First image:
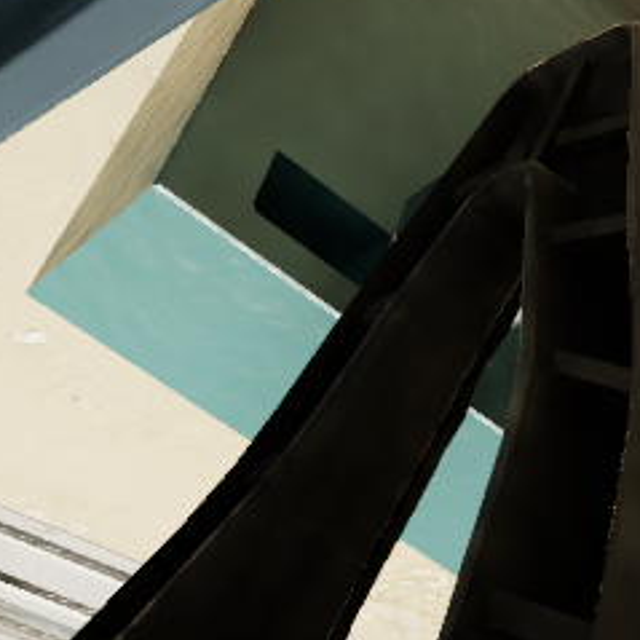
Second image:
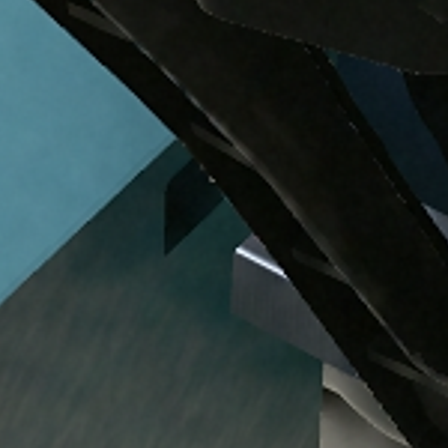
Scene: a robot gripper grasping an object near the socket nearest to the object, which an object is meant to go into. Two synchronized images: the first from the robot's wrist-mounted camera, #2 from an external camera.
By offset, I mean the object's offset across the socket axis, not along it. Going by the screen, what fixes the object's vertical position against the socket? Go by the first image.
Bring it higher
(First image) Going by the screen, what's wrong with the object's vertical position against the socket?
It's low
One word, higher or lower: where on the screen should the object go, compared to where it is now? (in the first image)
higher
